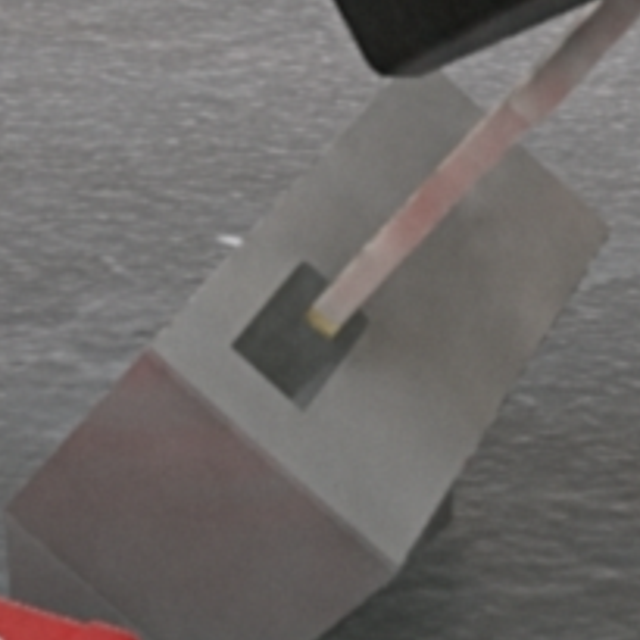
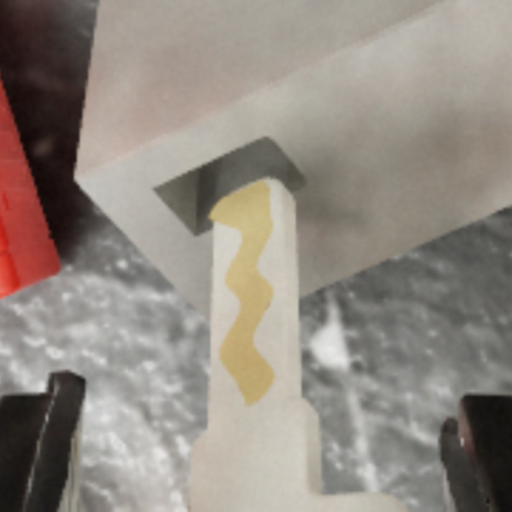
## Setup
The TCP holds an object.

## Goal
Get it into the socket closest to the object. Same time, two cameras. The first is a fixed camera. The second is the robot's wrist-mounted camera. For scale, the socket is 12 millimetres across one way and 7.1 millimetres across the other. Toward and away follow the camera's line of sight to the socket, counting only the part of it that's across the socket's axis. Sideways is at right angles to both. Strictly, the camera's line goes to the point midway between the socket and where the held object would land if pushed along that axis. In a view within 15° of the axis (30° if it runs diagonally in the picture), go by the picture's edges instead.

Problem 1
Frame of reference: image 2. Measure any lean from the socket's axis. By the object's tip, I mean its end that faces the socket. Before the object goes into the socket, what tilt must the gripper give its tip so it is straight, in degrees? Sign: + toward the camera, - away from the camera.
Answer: +2°

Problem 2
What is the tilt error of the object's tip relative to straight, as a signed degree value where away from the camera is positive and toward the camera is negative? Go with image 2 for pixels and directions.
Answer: +2°

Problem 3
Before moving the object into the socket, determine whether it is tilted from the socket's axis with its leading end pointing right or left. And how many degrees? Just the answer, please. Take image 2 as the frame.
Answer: 0 degrees

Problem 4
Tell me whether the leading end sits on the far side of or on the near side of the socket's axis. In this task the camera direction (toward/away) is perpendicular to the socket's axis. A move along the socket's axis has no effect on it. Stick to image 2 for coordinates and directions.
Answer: near side

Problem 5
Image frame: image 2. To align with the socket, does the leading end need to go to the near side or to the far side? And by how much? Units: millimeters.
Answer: 0.7 mm to the far side

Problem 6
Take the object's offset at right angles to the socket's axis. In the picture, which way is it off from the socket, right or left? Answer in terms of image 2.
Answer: right

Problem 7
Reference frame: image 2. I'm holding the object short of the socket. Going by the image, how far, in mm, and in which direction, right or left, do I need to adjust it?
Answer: 1.8 mm, left
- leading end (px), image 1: (327, 313)
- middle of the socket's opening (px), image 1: (303, 333)
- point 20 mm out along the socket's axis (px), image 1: (453, 183)
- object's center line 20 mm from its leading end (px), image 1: (475, 155)
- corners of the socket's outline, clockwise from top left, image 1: (303, 257), (373, 320), (303, 412), (229, 346)
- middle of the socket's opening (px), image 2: (231, 186)
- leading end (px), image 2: (251, 192)
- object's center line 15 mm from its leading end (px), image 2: (251, 337)
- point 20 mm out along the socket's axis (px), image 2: (228, 390)
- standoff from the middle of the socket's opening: 1.3 mm
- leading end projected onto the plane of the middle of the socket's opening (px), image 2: (251, 180)
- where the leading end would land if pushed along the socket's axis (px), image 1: (318, 322)
